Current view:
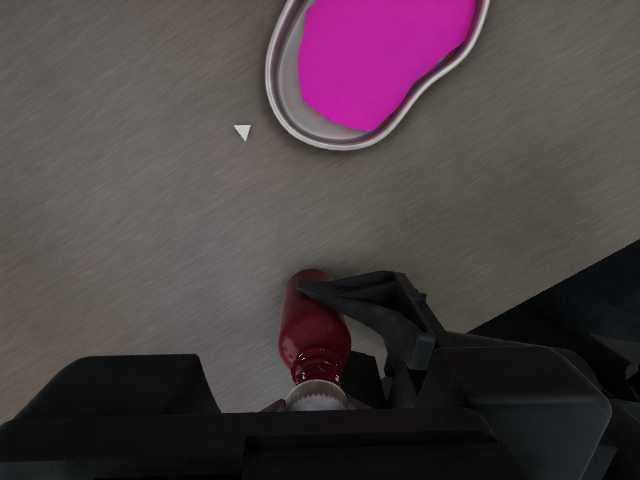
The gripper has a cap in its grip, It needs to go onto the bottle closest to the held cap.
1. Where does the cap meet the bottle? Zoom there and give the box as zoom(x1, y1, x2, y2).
zoom(230, 290, 400, 460)
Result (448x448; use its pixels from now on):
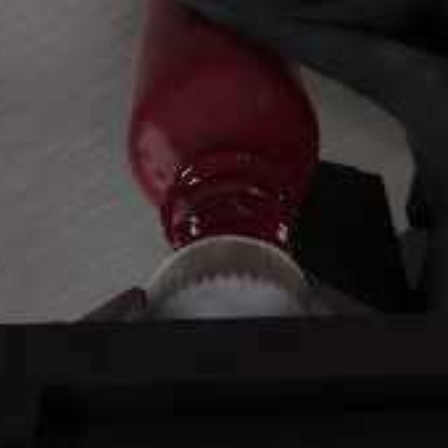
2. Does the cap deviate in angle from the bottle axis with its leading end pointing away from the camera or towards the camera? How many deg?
2° away
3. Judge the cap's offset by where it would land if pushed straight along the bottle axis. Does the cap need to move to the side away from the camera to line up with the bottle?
Yes
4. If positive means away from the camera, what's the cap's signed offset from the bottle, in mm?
-16 mm
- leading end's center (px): x=227, y=305
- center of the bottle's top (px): x=233, y=274
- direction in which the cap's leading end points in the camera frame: [-0.04, -0.23, 0.97]
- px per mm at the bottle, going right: 4.6
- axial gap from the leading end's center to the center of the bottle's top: 25 mm
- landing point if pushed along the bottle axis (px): x=221, y=213
